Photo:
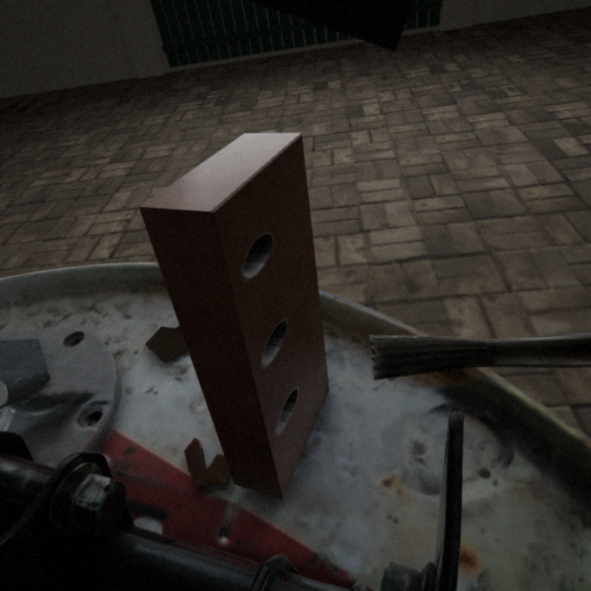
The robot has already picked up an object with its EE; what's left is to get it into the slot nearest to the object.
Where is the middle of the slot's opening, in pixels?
[275, 342]
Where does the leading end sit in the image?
[369, 356]
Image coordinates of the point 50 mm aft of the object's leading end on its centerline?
[565, 355]
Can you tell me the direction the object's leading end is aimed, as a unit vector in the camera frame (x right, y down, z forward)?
[-0.98, 0.03, 0.21]
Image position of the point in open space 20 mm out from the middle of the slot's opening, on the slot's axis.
[336, 353]
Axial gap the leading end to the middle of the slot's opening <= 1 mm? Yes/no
No
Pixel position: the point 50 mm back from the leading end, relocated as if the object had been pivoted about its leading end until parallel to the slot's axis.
[573, 392]
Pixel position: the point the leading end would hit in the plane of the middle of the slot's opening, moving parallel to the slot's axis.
[271, 339]
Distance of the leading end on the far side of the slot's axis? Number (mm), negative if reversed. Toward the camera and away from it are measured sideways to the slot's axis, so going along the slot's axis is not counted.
-3.1
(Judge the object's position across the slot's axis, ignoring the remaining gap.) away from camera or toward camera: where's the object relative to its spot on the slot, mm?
toward camera, 3.1 mm
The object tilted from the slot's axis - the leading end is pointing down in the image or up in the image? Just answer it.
Down
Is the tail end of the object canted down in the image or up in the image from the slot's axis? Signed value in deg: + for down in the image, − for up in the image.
-10
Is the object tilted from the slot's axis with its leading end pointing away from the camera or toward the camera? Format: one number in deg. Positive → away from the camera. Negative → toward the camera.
-8
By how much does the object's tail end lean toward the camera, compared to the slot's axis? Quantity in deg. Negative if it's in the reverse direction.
-8
